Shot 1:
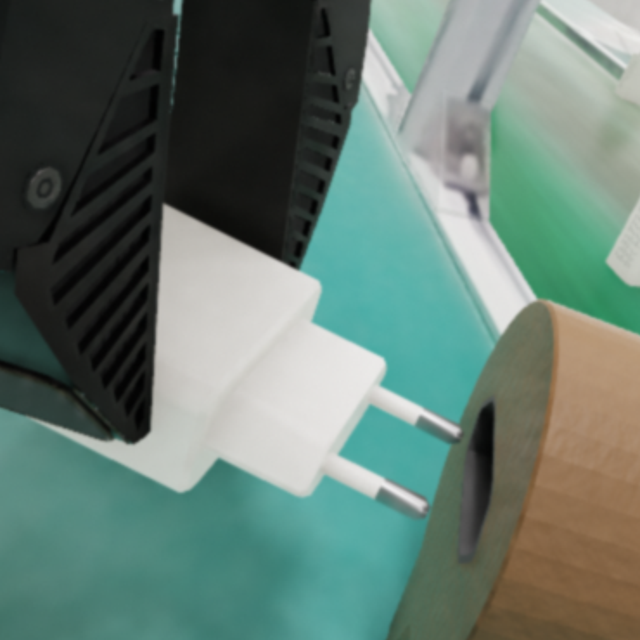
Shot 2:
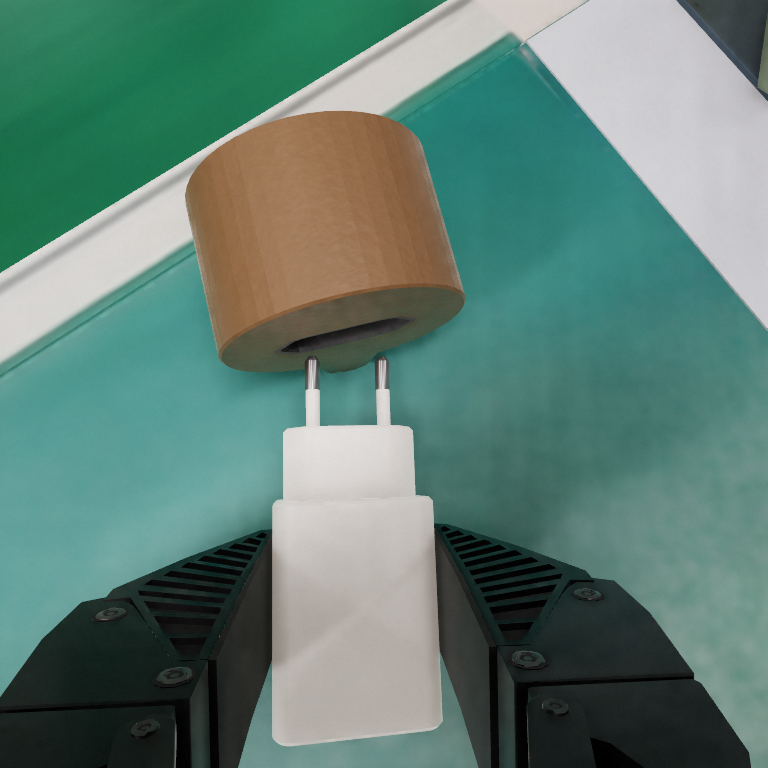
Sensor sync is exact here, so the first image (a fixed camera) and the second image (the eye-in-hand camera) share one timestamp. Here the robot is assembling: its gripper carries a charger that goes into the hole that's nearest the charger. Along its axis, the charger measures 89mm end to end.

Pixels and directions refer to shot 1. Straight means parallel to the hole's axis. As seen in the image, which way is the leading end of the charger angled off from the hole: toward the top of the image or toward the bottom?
bottom
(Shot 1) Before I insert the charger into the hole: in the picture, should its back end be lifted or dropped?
Dropped
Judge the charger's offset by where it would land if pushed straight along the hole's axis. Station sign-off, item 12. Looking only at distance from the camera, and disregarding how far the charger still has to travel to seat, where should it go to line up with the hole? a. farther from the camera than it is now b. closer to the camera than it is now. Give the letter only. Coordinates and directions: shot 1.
b
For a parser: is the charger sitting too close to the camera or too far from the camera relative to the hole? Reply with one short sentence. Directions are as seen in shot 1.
It is too far from the camera.
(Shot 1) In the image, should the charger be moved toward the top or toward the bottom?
Top
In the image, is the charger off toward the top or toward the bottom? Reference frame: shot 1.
Bottom
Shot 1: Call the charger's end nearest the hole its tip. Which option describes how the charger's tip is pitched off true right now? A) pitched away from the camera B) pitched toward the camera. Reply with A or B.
B
